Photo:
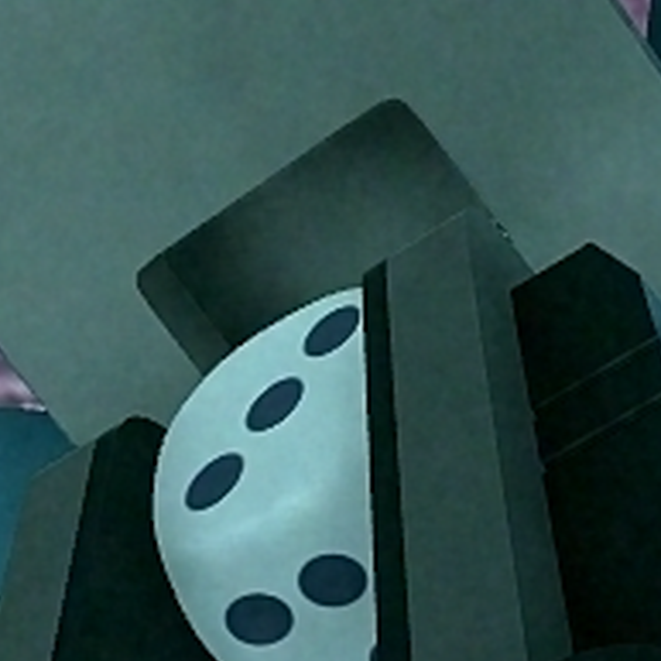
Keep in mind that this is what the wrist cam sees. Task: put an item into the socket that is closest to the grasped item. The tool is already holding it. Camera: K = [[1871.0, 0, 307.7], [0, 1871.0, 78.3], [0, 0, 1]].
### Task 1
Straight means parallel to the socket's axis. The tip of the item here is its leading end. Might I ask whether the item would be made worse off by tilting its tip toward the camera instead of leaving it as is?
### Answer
Yes
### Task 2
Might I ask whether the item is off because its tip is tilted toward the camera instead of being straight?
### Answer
Yes
